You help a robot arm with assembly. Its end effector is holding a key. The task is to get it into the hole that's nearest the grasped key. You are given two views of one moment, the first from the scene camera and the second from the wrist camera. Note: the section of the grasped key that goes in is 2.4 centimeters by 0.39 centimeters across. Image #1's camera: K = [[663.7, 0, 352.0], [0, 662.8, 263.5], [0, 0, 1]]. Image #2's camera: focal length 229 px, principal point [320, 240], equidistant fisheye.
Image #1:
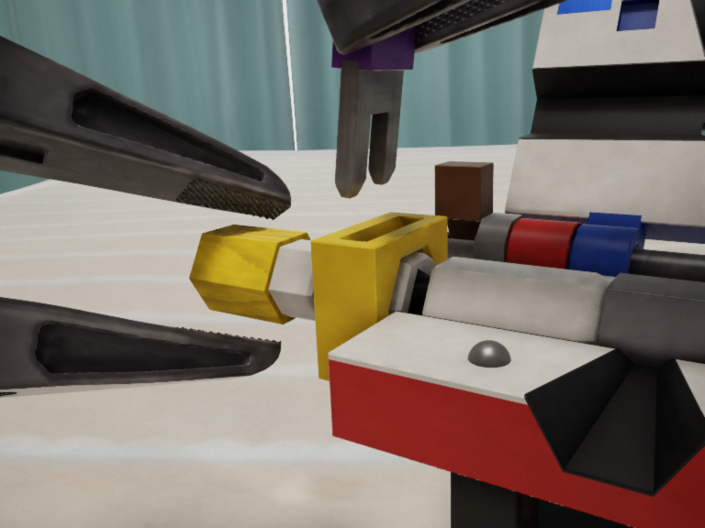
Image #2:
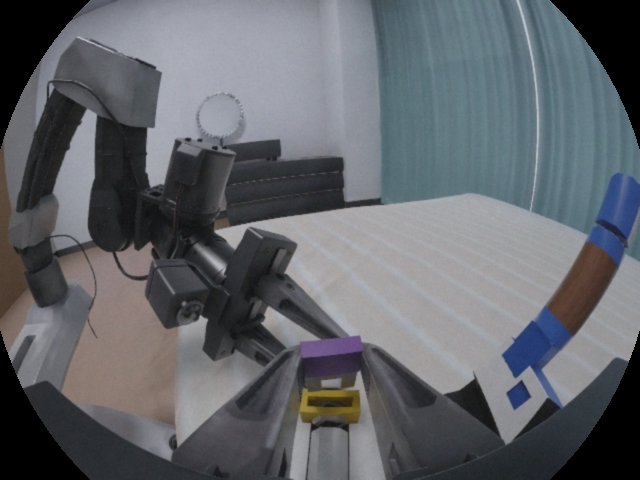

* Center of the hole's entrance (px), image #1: [384, 227]
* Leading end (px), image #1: [366, 189]
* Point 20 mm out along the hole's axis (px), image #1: [381, 131]
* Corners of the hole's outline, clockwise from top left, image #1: [339, 238], [399, 215], [424, 217], [366, 241]
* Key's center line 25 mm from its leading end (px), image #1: [374, 67]
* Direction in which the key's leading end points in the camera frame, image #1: [-0.06, 0.95, 0.31]
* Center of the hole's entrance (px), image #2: [330, 401]
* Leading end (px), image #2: [330, 388]
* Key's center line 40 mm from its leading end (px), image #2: [331, 350]
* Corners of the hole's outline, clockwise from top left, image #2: [307, 396], [353, 396], [353, 406], [306, 405]
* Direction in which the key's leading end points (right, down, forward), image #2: [0.03, 0.87, 0.50]
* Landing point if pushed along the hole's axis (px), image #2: [330, 395]
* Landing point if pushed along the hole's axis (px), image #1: [367, 226]
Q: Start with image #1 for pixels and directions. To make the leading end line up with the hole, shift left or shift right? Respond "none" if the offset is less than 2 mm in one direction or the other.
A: Right
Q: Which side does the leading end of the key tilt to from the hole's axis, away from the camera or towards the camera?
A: Away
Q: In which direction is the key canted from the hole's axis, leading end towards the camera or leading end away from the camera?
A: Away
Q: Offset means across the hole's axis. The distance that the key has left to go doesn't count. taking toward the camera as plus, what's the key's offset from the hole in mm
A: -2.3 mm
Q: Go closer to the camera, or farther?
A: Closer.
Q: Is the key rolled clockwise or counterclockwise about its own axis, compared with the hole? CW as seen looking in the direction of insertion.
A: Counterclockwise
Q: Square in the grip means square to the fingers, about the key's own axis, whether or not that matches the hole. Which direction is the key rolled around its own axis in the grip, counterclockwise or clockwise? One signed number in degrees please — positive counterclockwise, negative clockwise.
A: 6
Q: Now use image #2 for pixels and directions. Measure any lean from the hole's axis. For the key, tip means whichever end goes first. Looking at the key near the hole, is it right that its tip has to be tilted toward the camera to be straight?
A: Yes
